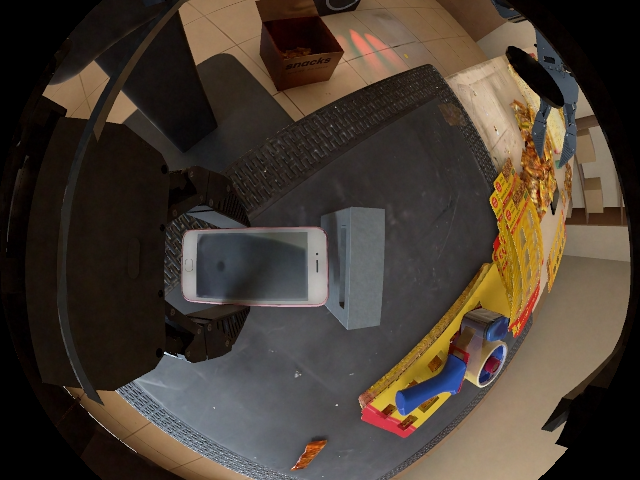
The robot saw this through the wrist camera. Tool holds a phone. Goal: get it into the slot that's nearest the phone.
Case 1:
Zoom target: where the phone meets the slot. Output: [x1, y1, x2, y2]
[80, 90, 410, 420]
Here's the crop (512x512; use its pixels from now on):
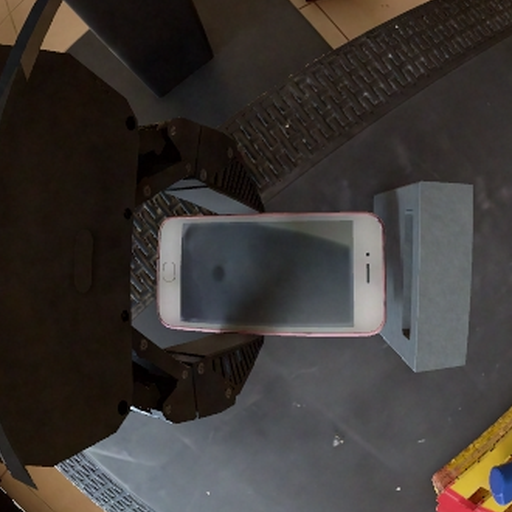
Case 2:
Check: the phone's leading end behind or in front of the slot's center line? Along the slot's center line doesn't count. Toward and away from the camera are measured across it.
behind
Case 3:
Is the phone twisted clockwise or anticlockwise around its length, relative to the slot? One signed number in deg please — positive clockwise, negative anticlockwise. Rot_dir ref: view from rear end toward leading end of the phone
-10
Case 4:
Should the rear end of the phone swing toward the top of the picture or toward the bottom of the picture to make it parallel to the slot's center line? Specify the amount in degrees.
1 degree down
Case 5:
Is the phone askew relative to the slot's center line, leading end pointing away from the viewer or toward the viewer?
toward
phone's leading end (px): (385, 273)
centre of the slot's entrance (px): (407, 275)
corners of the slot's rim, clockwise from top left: (404, 209), (413, 208), (410, 341), (401, 334)
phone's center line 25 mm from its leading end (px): (341, 274)
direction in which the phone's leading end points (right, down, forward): [1.00, -0.01, 0.05]
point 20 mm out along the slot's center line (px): (372, 276)
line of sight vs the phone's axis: 85 degrees
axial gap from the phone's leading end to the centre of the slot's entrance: 9.5 mm
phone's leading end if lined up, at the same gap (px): (391, 275)
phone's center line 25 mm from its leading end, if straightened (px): (341, 274)
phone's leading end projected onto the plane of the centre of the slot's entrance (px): (401, 273)
